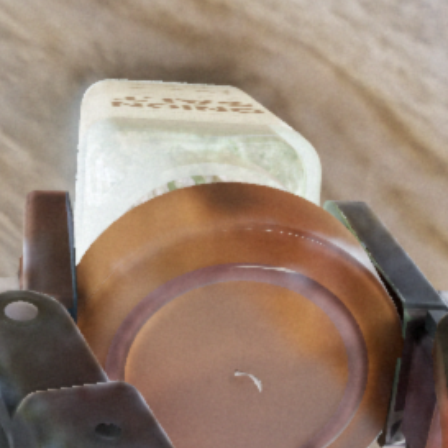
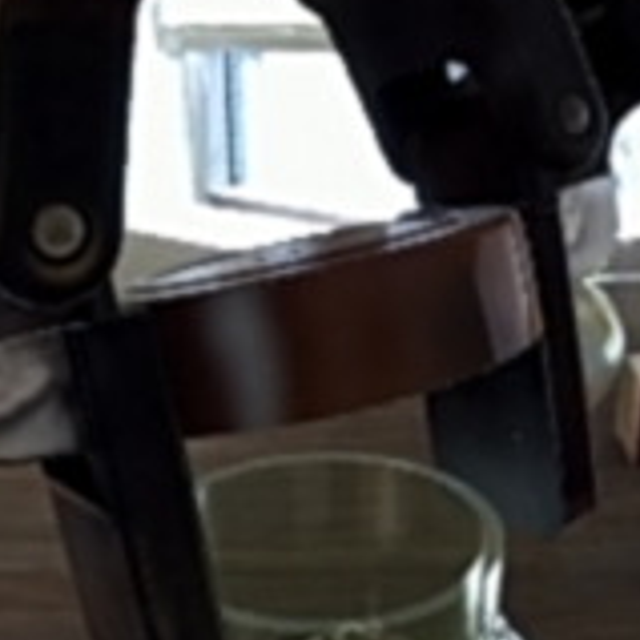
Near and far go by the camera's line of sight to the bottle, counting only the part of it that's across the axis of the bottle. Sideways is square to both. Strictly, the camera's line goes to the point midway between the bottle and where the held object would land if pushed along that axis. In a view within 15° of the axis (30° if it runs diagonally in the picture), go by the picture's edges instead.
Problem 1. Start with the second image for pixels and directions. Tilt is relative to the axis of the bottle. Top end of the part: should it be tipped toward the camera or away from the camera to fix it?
toward

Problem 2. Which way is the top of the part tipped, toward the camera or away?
away

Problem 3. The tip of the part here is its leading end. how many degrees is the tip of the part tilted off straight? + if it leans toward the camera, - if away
+10°

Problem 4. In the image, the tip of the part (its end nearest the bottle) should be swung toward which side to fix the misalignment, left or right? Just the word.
left

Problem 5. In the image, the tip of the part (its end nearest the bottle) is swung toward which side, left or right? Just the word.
right

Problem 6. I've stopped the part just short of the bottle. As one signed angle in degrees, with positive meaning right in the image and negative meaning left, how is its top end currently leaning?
-11°

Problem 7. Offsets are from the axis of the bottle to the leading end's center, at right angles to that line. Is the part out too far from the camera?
Yes

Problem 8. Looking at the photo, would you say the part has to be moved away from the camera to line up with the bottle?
No

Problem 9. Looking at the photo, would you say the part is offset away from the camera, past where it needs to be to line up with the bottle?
Yes
